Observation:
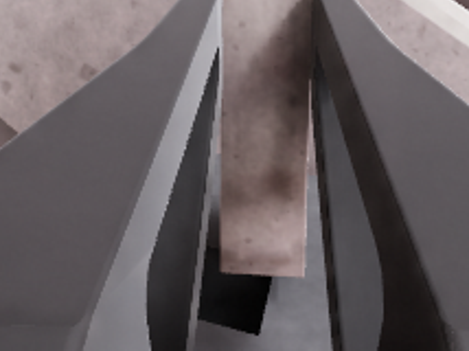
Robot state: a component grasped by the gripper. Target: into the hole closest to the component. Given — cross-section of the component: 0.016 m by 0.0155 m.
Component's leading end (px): [264, 242]
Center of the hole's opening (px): [225, 286]
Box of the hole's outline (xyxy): [168, 243, 275, 336]
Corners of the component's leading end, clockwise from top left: [228, 210], [303, 213], [304, 279], [219, 275]
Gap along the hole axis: 0.81 cm
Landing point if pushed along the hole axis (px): [259, 279]
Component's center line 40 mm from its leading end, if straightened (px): [286, 52]

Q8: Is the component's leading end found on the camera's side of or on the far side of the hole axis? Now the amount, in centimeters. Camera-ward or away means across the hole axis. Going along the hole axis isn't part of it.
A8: Far side, 0.27 cm

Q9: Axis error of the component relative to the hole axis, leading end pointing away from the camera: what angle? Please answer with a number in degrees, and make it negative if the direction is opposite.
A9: 4

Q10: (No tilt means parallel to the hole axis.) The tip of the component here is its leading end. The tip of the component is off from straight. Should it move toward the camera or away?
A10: toward

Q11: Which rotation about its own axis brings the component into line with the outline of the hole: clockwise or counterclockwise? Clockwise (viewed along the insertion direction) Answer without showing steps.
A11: Clockwise

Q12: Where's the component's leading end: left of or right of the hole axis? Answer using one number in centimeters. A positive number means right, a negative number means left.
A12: 0.68

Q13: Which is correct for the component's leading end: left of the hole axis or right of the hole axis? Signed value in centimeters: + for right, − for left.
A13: 0.68

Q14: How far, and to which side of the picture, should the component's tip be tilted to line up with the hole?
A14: 5° to the left

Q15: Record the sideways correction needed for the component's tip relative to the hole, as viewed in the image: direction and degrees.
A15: Left, 5°
